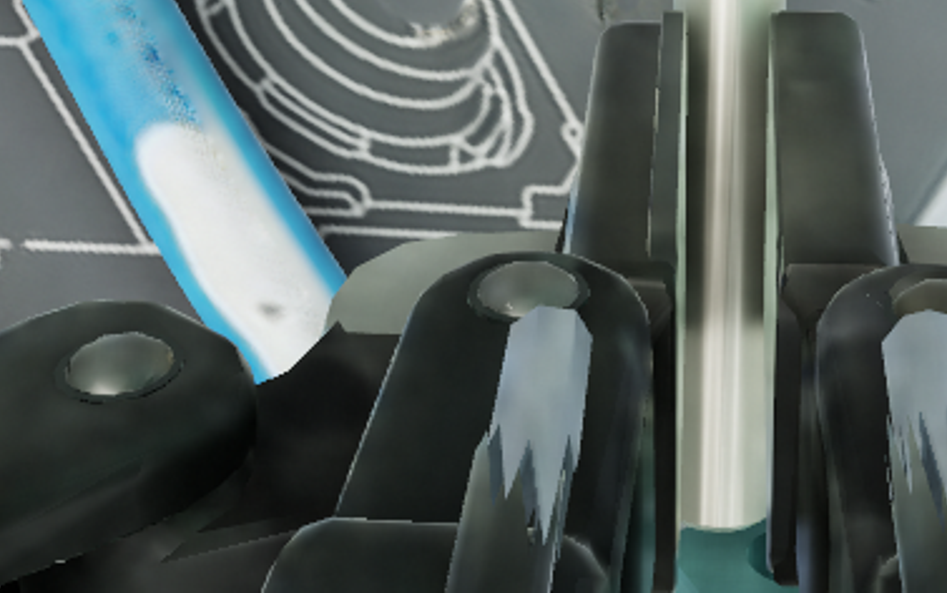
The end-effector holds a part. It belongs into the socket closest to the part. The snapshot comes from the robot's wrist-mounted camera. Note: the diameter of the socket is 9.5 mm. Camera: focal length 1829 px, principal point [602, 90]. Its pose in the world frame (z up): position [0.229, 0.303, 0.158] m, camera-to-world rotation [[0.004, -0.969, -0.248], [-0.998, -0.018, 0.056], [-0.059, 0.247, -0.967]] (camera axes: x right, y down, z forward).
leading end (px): [717, 515]
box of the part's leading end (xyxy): [663, 495, 771, 536]
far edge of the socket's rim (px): [808, 526]
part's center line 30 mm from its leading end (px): [726, 115]
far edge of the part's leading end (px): [719, 495]
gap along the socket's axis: 4.0 mm
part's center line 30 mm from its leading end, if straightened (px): [725, 123]
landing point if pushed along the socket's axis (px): [716, 564]
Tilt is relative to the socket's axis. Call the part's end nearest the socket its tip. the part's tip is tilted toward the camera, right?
yes
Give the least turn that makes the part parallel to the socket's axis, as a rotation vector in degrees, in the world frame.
[0, -6, 0]
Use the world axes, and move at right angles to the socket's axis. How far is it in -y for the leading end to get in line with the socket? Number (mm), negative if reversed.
7.0
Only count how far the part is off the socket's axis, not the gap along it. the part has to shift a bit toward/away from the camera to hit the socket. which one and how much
away, 1.9 mm
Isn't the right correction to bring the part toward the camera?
No
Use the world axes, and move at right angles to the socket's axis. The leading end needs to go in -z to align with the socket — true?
yes
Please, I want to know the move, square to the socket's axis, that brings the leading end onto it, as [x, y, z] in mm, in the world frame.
[0.0, -7.0, -1.6]
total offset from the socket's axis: 7.2 mm
